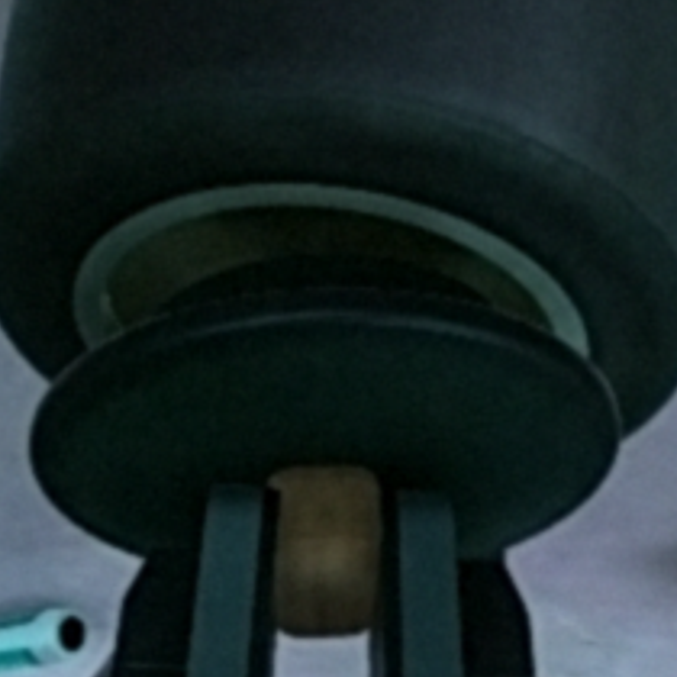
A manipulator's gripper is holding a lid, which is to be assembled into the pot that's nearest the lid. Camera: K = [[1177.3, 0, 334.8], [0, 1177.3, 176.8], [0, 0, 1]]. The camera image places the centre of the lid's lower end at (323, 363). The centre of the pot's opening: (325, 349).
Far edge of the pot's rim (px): (311, 453)
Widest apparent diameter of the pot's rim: 460 px
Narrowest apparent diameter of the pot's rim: 244 px
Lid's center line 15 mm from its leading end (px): (327, 490)
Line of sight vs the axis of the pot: 59 deg
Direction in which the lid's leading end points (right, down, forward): [-0.03, -0.77, 0.64]
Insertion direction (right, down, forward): [0.12, -0.76, 0.64]
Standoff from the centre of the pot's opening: 5 mm
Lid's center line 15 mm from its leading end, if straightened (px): (305, 489)
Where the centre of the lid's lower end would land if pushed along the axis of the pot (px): (329, 321)
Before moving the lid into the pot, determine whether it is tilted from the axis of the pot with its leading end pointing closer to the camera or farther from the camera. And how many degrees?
1 deg farther
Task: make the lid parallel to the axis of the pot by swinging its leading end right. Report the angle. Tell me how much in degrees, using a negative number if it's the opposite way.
9
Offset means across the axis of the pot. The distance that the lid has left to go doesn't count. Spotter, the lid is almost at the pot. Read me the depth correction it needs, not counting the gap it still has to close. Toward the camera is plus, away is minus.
-6 mm
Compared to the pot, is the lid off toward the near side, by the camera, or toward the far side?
Toward the near side, 6 mm.
